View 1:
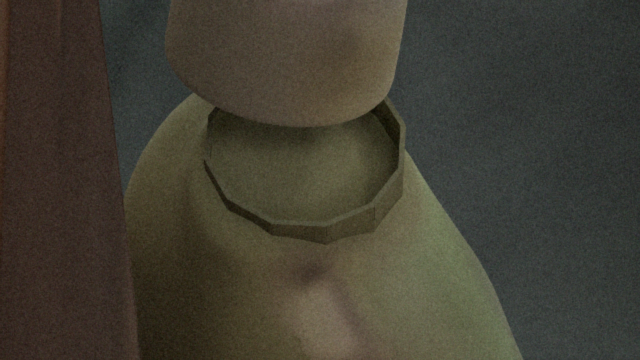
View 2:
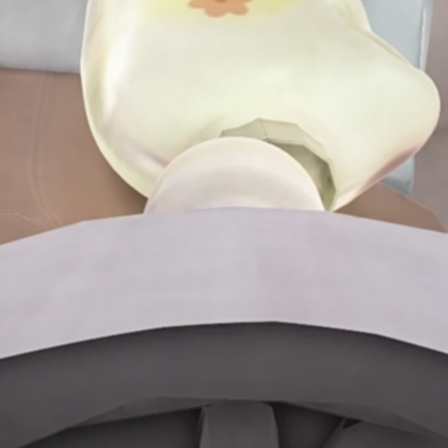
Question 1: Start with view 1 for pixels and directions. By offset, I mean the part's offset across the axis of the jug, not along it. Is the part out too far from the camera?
Yes
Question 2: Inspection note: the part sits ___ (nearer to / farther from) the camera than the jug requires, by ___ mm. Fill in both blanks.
Farther from, 14.3 mm
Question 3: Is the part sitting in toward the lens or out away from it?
out
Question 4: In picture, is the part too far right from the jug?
No
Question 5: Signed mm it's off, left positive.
6.4 mm
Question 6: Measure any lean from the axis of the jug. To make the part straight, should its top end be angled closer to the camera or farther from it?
It should be angled closer to the camera.
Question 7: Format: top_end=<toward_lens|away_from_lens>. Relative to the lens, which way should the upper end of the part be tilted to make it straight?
top_end=toward_lens
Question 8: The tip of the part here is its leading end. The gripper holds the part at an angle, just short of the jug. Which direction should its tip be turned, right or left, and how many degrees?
Right, 10 degrees
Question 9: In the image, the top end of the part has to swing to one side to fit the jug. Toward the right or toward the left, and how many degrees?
Toward the left, 10°
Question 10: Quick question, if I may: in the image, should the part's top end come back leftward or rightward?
It should come back 10° leftward.
